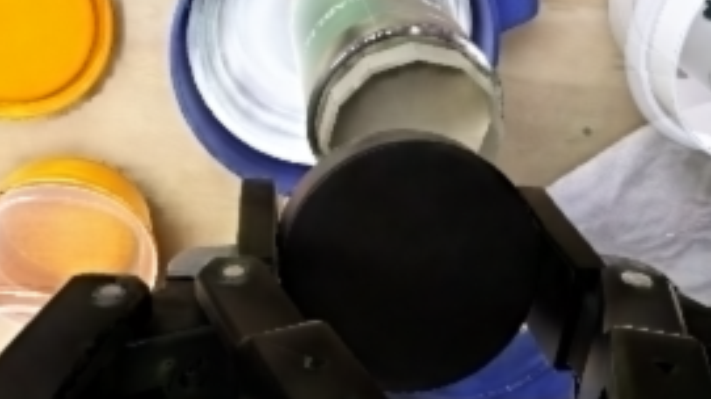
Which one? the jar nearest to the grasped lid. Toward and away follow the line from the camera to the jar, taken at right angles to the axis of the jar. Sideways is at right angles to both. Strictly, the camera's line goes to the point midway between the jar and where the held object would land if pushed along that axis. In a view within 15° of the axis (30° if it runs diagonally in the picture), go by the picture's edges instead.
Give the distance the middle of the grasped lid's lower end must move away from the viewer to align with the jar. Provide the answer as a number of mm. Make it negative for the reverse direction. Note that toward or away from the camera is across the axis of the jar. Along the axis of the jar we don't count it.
-1.3
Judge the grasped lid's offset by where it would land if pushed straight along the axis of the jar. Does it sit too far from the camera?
Yes.
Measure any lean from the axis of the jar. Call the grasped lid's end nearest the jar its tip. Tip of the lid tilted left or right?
Left
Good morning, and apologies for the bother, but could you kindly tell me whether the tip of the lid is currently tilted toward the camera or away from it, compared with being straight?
Away
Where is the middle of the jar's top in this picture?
(413, 140)
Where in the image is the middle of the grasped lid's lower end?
(398, 251)
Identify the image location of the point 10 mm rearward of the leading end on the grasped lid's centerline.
(408, 267)
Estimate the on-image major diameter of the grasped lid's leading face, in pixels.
249 px
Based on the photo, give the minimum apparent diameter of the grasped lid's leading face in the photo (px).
234 px
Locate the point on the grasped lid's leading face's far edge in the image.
(443, 357)
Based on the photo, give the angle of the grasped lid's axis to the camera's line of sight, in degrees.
20 degrees
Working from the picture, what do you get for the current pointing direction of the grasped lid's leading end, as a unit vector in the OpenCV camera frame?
[-0.06, -0.19, 0.98]
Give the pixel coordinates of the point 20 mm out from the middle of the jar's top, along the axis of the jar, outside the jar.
(432, 184)
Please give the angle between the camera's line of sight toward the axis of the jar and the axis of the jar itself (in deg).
31 degrees
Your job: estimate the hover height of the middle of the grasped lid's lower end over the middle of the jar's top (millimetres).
36.5 mm
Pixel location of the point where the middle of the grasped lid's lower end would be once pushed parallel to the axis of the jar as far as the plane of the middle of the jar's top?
(370, 161)
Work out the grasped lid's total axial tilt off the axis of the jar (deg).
20 degrees
